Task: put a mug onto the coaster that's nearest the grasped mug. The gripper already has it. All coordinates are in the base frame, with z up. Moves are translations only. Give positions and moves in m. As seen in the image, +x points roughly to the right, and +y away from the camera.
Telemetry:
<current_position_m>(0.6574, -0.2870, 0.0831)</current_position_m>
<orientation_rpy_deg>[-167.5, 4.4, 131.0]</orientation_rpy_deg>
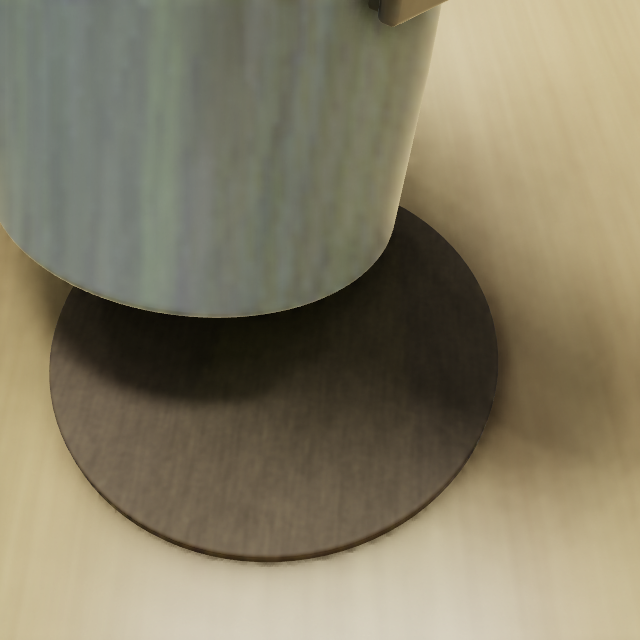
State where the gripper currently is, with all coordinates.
(0.6574, -0.2870, 0.0831)
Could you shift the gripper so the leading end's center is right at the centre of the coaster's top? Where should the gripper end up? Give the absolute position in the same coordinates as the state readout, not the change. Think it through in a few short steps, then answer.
Now at (0.6574, -0.2870, 0.0831)
Move by (0.0122, -0.0310, -0.0193)
x: 0.6574 + 0.0122 = 0.6696
y: -0.2870 - 0.0310 = -0.3180
z: 0.0831 - 0.0193 = 0.0638
So: (0.6696, -0.3180, 0.0638)
